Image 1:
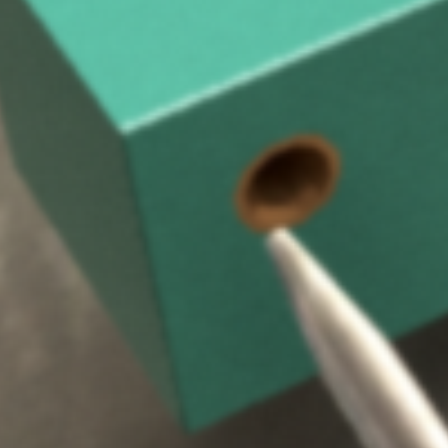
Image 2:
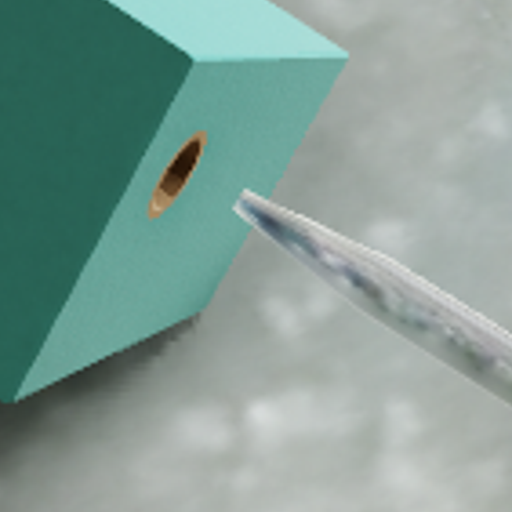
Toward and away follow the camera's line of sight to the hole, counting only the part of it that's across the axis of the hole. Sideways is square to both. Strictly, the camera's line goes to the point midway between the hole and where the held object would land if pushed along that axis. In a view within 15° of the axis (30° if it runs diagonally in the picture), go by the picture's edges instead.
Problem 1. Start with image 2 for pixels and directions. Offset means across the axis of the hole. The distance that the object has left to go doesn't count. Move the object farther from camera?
Yes
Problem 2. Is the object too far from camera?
No
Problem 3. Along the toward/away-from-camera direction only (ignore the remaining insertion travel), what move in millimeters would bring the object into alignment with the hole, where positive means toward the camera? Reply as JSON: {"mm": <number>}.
{"mm": -4.7}
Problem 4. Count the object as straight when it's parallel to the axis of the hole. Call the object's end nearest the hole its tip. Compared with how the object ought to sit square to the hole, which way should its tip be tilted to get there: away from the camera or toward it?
Toward it
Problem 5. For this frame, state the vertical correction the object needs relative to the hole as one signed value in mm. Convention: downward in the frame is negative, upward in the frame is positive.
-1.2 mm
